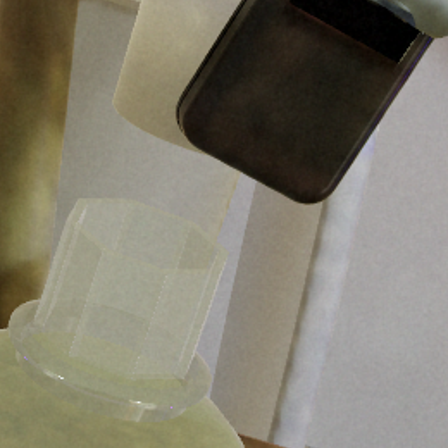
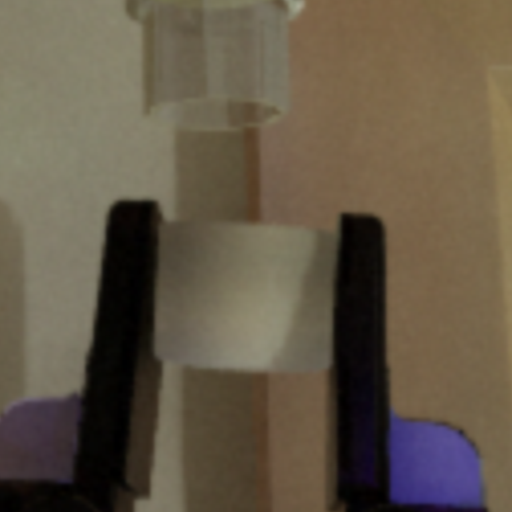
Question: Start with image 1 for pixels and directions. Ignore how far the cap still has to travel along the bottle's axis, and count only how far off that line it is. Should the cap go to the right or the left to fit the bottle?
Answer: It should go to the left.
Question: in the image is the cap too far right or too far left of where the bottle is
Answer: too far right
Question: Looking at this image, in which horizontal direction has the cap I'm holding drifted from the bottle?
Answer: To the right.
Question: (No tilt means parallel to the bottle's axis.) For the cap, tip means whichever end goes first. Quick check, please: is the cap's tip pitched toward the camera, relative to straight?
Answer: Yes
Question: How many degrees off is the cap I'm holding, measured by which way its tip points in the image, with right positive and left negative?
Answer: 3°
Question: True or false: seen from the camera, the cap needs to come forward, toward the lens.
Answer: False
